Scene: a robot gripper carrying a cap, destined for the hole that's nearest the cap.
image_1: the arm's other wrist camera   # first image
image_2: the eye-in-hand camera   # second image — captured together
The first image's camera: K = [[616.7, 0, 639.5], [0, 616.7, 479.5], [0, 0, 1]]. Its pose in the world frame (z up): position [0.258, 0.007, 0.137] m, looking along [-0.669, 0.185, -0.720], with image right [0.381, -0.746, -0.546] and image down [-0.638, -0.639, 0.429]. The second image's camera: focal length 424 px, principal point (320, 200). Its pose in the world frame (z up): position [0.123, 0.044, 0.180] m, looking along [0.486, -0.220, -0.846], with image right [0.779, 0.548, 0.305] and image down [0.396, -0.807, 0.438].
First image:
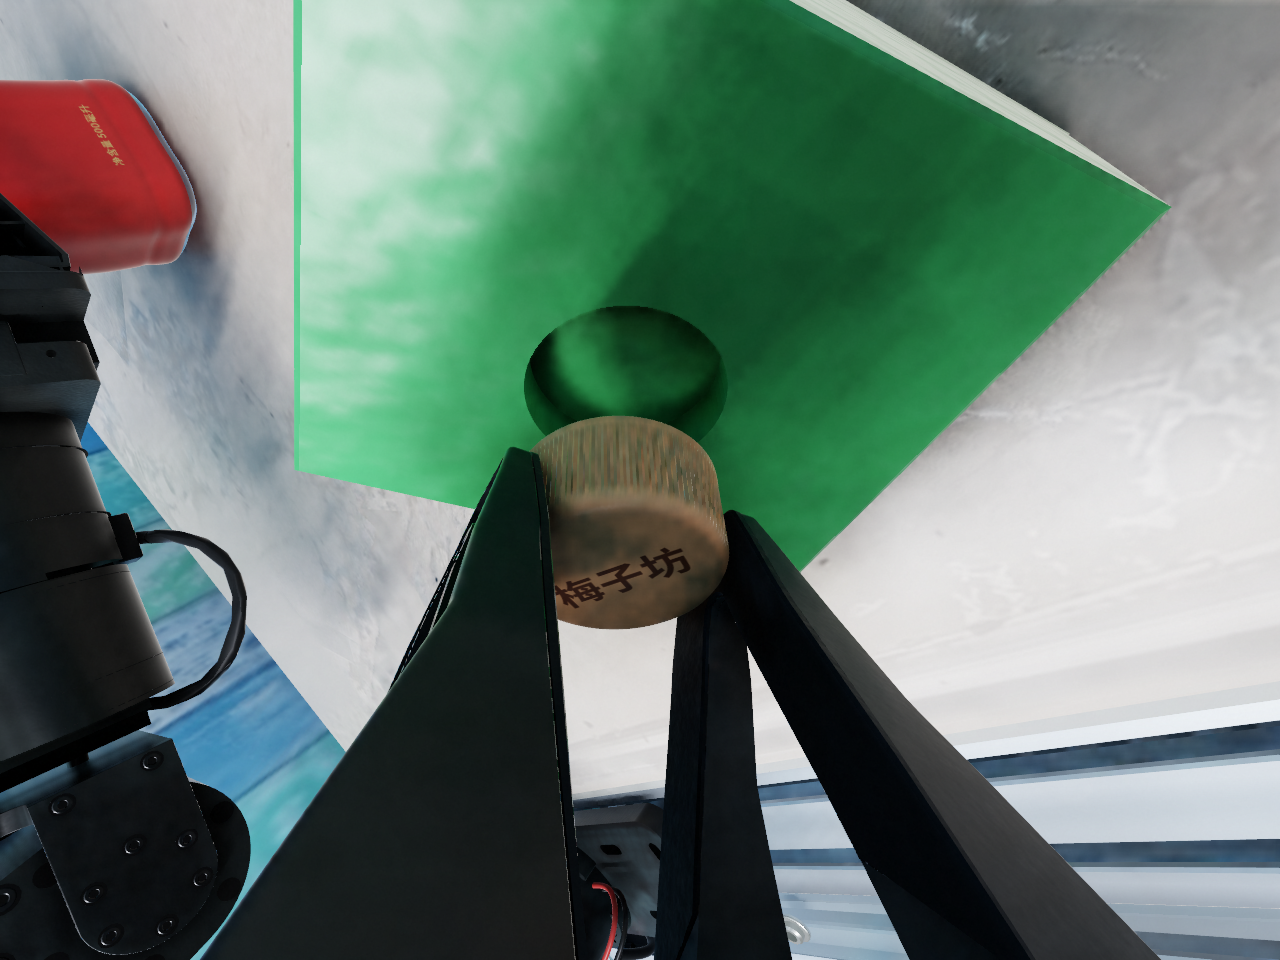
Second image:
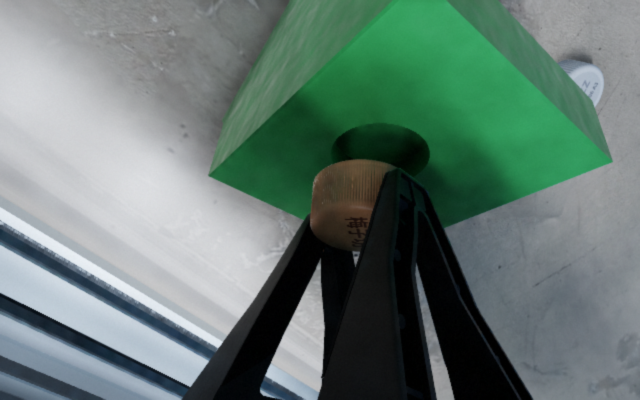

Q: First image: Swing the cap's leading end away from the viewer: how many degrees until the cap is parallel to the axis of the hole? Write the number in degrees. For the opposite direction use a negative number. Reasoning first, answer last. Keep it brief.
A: Leading end at (616, 492)
10 mm back along its center line: (618, 545)
If it were straight, that would be at (617, 546)
The difference has a component of 1.2 px toward the viewer
At about 4.36 px/mm, that's 1.2 / 4.36 = 0.3 mm
Its rear end leans asin(0.3 / 10) = 2° that way, so its leading end points away from the viewer
So: -2
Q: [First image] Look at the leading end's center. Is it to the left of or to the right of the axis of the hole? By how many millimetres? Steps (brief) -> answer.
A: Leading end at (616, 492), hole at (626, 395)
Gap along the axis ≈ 15.3 mm
Pushed straight in, it lands at (616, 424)
Its miss has a component of 10.5 px to the left
Scale that way ≈ 6.13 px/mm
Offset = 10.5 / 6.13 = 1.7 mm
So: 1.7 mm left
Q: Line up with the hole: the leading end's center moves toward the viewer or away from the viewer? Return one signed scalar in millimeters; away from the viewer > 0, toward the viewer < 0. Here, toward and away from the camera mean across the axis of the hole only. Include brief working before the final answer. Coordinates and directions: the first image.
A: The first image: leading end at (616, 492), hole at (626, 395)
The second image: leading end at (362, 188), hole at (379, 156)
Let g be the gap along the axis, d the offset away from the first image's camera, and s the offset to the right in the first image
s ≈ -1.7 mm
In the first image it looks 14.3 mm out along the axis: 0.63 g + 0.77 d + 0.01 s = 14.3
In the second image it looks 9.6 mm out along the axis: 0.78 g - 0.24 d + 0.57 s = 9.6
Solving: g = 15.4 mm, d = 6.0 mm
So: -6.0
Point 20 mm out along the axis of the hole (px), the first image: (628, 488)
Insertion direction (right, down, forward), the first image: [-0.03, -0.73, 0.68]
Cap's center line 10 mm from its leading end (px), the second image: (361, 216)
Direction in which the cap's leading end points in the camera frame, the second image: [0.08, -0.86, 0.51]
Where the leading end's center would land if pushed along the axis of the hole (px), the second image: (364, 149)
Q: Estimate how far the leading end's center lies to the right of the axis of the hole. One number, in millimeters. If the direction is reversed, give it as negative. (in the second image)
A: -5.0
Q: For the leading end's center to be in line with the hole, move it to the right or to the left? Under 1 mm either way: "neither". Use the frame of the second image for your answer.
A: Right
